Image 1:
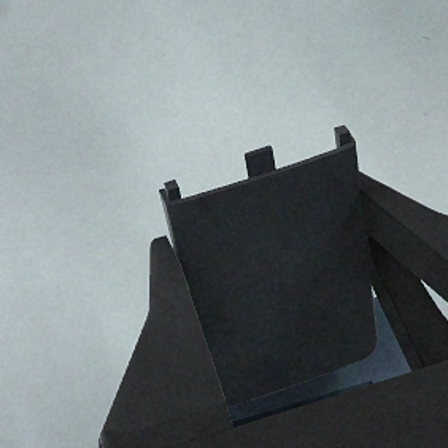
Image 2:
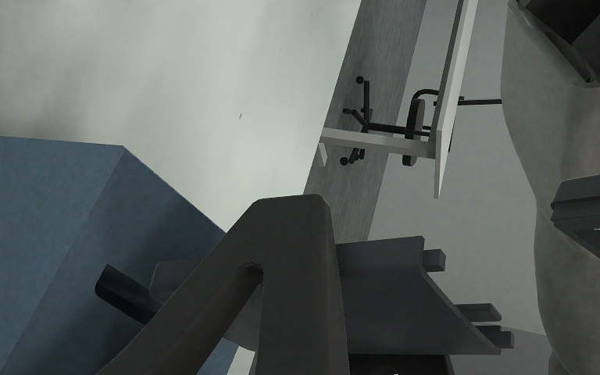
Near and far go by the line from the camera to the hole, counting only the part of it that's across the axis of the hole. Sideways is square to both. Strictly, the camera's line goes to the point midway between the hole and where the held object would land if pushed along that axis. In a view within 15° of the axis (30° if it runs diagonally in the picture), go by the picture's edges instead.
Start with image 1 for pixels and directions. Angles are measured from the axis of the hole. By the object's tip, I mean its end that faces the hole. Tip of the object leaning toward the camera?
Yes
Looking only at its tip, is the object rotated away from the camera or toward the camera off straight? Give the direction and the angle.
Toward the camera, 10°
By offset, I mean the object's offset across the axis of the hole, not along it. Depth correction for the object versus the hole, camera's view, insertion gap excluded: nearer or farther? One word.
nearer
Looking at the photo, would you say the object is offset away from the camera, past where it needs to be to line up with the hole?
Yes
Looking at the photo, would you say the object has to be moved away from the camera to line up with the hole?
No
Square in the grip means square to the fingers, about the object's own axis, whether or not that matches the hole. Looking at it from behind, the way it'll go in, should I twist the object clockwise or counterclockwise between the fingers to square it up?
clockwise
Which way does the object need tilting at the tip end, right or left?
Left
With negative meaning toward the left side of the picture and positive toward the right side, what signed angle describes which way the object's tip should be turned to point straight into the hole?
-9°
